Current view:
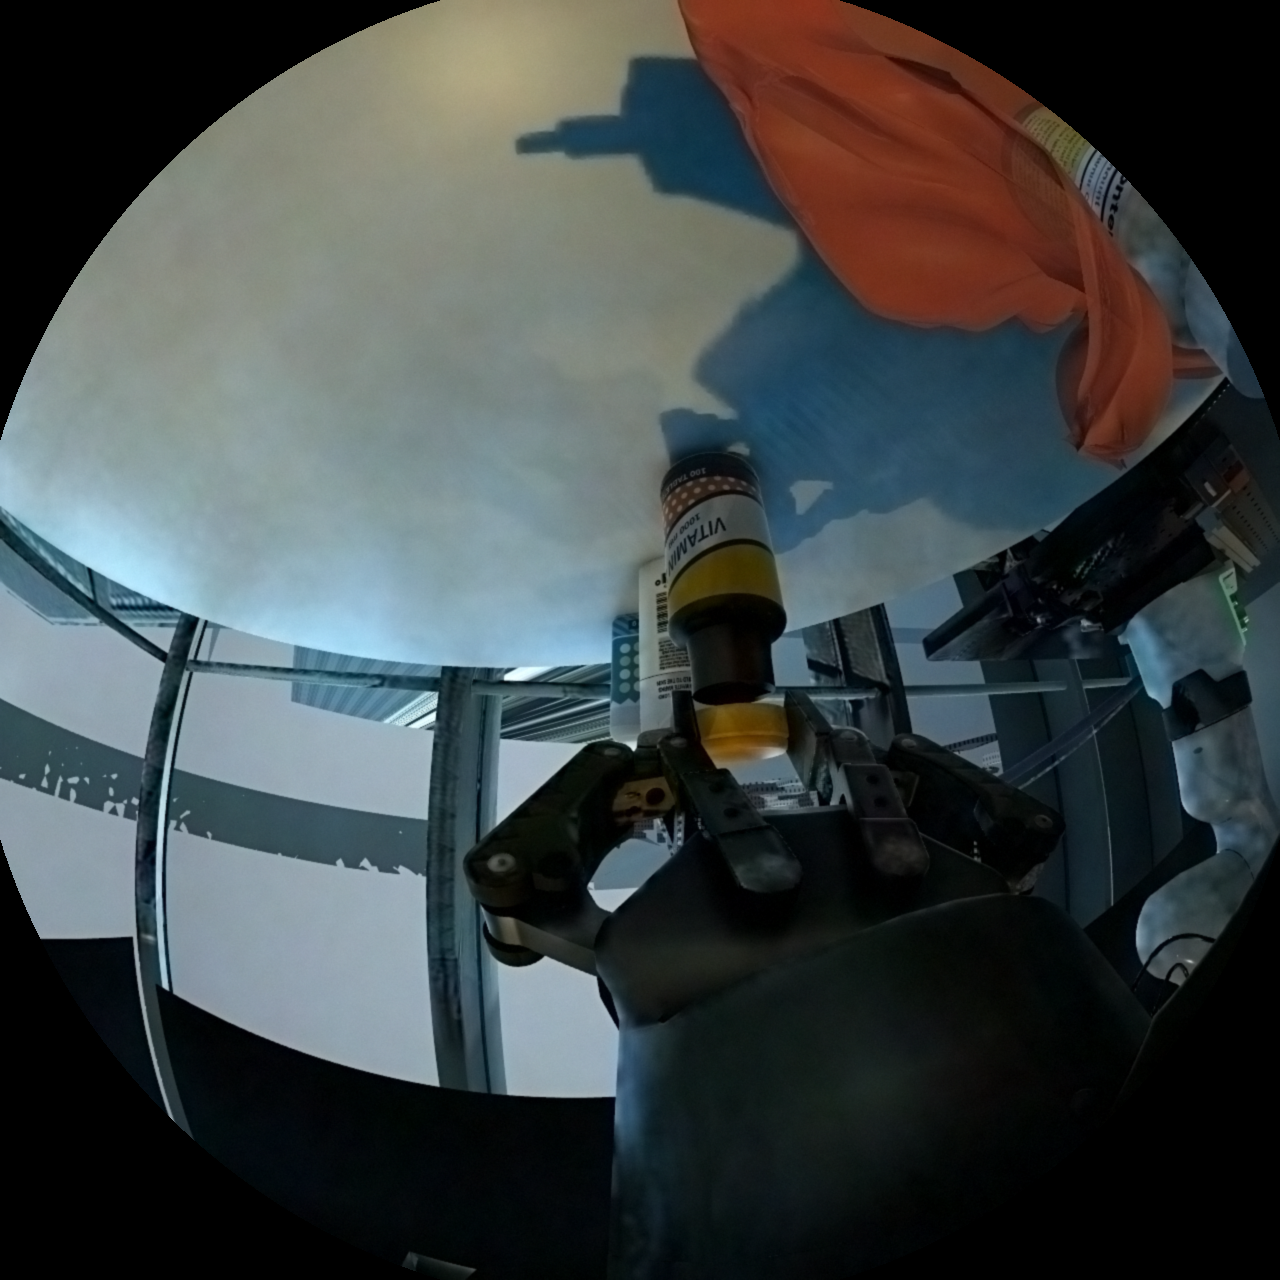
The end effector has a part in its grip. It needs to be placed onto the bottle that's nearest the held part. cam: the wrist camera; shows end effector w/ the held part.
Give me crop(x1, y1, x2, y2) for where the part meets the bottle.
crop(650, 640, 820, 810)
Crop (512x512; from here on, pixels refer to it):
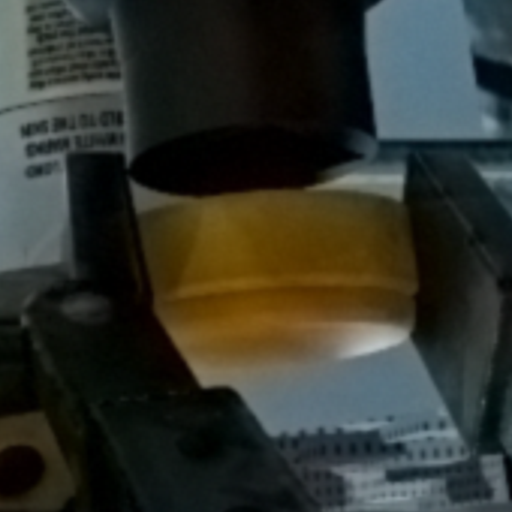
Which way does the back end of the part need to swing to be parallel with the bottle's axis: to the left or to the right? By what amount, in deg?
0 deg
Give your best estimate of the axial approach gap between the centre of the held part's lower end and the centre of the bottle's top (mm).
7 mm
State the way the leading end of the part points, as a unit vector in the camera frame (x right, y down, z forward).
[-0.02, -0.92, 0.40]
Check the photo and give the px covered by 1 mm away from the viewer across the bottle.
2.3
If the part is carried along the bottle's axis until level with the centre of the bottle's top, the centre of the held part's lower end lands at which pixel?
(250, 177)
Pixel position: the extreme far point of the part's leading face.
(257, 264)
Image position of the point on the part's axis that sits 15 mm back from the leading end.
(263, 348)
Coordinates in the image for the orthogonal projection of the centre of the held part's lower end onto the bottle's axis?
(257, 219)
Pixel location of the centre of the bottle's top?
(253, 163)
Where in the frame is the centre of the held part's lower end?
(254, 231)
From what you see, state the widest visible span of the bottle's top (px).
253 px
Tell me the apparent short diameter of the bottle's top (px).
72 px
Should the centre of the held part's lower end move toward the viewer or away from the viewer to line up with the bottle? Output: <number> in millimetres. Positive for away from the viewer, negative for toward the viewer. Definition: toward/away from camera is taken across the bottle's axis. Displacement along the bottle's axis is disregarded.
-6
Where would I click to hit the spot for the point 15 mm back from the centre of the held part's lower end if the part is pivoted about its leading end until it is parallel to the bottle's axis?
(263, 347)
